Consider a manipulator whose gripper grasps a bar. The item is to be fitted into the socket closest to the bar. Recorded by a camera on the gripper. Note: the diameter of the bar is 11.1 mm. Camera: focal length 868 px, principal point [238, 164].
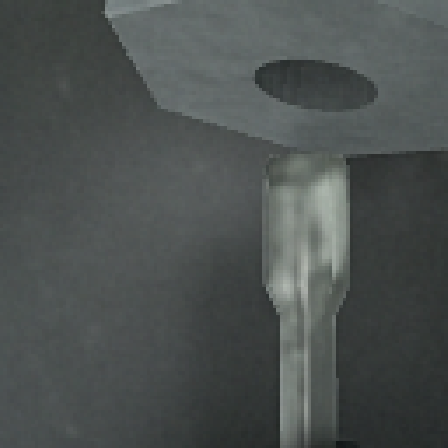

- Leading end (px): [306, 156]
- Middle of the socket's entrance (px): [315, 86]
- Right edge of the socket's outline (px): [377, 96]
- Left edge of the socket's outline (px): [253, 77]
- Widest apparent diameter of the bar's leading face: 84 px
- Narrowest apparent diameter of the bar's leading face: 12 px
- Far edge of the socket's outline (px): [311, 109]
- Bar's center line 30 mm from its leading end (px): [308, 386]
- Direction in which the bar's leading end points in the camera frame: [0.00, -0.99, 0.14]
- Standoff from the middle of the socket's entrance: 10 mm
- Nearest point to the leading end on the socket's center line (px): [304, 156]
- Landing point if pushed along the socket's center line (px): [317, 85]
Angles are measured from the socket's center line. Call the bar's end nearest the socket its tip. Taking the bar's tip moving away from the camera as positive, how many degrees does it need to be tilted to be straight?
10°
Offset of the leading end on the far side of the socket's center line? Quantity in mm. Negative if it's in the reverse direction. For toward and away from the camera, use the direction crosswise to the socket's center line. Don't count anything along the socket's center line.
0
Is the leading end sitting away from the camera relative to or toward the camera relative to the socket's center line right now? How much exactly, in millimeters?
0 mm
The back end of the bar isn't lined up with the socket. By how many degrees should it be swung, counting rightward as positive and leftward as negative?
-10°
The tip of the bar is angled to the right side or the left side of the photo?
It is angled to the left side.
